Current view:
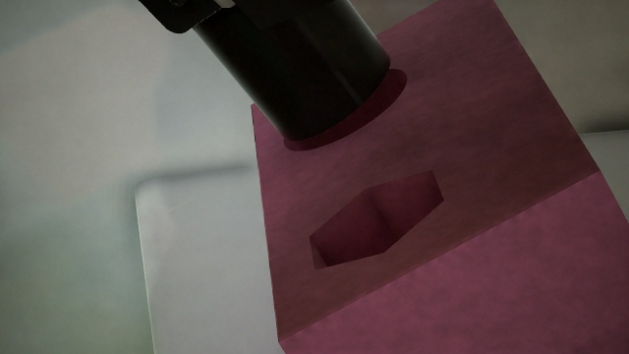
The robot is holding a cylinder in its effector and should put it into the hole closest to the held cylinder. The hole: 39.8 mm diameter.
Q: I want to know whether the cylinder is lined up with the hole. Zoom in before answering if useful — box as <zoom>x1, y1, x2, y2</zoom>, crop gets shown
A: <zoom>240, 0, 500, 260</zoom>
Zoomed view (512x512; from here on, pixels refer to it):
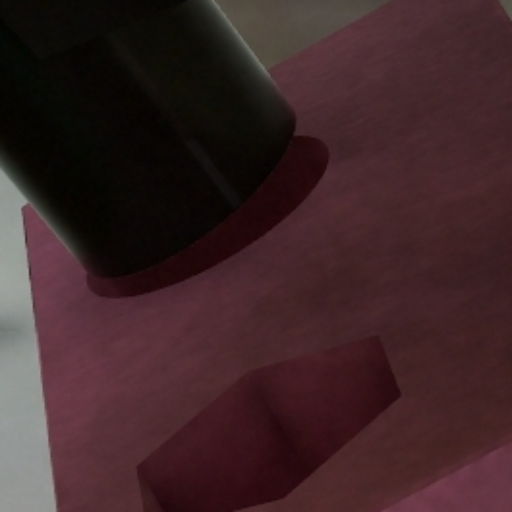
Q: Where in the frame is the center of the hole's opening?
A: (206, 215)
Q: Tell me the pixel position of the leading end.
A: (189, 189)
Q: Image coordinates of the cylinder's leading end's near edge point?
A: (213, 230)
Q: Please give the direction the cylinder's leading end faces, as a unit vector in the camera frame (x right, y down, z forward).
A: [0.59, 0.72, 0.37]
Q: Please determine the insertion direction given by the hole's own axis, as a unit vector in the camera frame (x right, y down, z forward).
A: [0.49, 0.80, 0.35]
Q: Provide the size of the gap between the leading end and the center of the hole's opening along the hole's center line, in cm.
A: 0.5 cm
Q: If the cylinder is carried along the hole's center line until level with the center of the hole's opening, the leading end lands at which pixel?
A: (204, 215)
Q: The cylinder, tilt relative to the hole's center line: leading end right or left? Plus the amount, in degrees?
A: right, 7.3 deg
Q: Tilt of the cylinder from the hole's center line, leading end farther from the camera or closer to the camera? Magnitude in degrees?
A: farther, 1.6 deg
